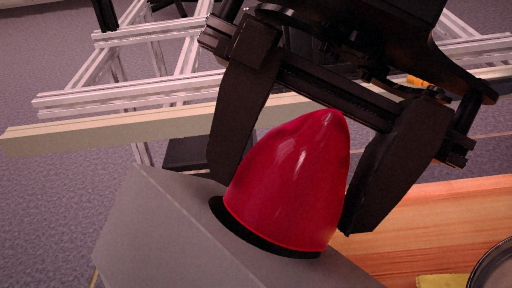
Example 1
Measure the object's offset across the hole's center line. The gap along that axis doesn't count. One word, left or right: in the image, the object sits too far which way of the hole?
right

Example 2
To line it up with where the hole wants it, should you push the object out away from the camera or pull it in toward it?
Pull in

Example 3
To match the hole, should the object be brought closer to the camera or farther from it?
Closer

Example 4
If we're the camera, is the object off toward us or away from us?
away from us
